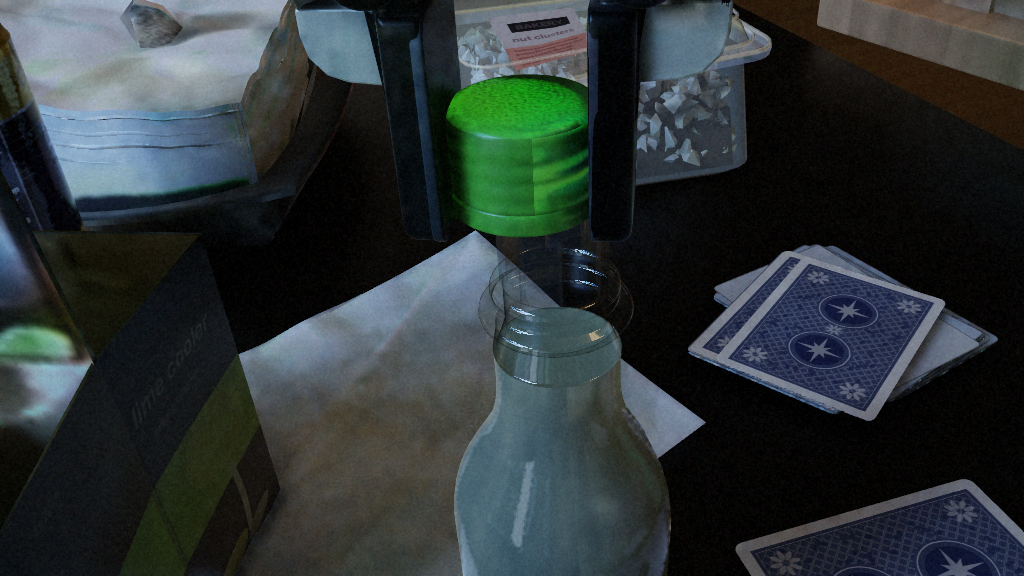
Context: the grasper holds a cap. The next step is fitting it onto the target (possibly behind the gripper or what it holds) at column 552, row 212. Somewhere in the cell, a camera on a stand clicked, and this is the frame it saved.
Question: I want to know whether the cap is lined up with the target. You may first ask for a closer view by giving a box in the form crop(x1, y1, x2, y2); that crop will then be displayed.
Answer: crop(360, 30, 650, 320)
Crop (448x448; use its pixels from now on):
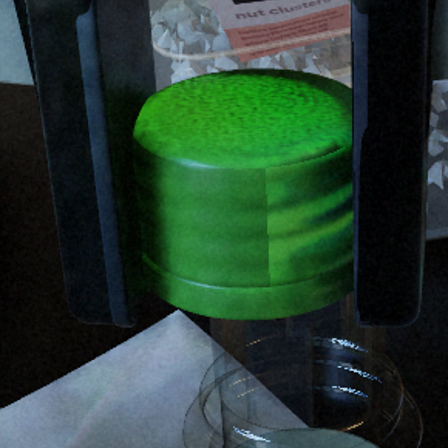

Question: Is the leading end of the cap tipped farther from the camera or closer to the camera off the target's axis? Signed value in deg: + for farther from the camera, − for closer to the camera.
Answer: -1

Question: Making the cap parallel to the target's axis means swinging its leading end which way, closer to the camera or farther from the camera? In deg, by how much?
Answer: 1° farther

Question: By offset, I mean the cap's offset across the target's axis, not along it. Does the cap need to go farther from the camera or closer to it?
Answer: Farther from the camera, by 5 mm.

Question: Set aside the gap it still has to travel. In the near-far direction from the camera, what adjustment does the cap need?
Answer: Move it farther from the camera.

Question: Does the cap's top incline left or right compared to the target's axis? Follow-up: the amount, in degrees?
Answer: 0°

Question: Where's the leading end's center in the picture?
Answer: (256, 260)

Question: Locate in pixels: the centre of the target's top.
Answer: (296, 281)

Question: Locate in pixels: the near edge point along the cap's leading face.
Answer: (258, 322)

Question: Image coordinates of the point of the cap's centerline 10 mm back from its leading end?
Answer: (253, 177)

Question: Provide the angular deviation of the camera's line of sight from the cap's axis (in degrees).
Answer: 61

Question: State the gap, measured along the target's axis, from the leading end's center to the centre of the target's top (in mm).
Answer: 6
